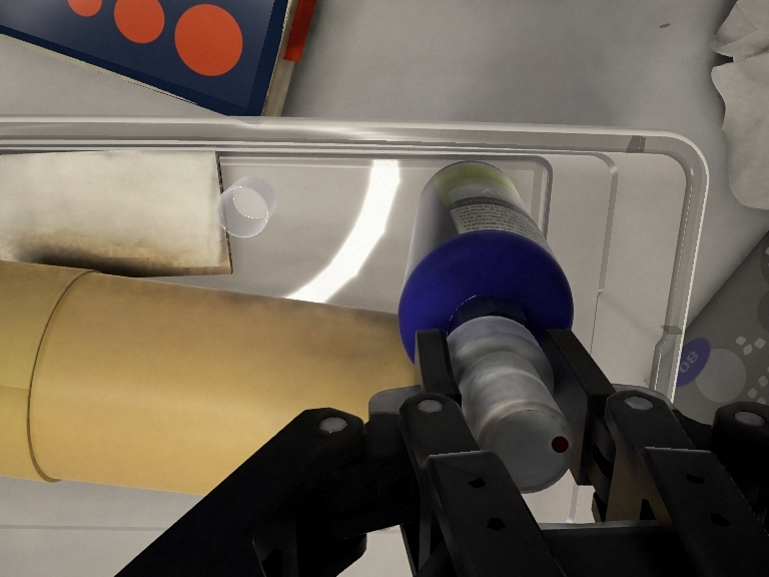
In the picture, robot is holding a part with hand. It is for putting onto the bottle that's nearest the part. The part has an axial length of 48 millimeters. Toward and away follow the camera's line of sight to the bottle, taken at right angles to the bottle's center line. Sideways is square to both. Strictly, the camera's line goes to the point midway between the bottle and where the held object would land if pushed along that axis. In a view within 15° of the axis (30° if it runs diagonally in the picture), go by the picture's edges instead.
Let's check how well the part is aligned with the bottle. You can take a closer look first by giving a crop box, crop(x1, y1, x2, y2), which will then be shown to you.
crop(390, 250, 660, 520)
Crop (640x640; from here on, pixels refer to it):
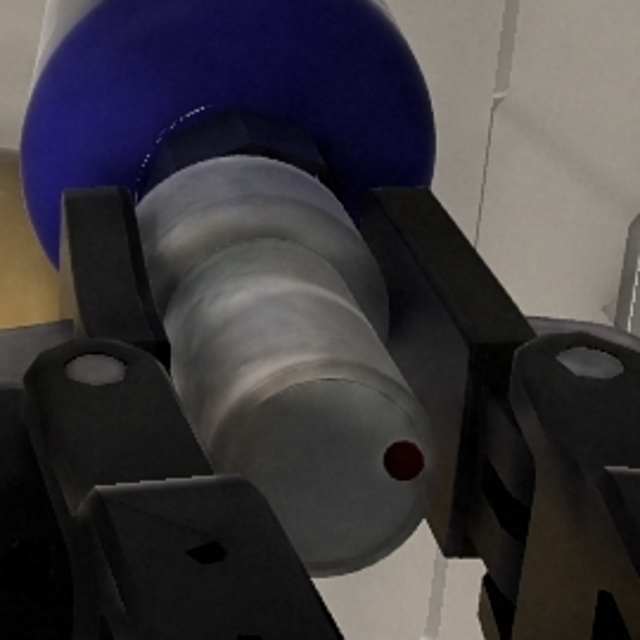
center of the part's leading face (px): (235, 278)
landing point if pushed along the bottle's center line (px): (232, 269)
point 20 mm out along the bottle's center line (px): (286, 323)
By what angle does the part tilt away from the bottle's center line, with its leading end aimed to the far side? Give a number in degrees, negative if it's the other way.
6
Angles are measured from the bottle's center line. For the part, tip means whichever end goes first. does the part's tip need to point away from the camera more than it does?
no
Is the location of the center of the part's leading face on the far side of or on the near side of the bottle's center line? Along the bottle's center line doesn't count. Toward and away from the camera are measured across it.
far side
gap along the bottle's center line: 2 mm
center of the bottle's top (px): (253, 239)
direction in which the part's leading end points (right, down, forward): [-0.03, -0.21, 0.98]
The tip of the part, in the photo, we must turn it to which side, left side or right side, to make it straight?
right
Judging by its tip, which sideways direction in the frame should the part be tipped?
Right
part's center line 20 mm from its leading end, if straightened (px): (266, 368)
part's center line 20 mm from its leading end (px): (273, 345)
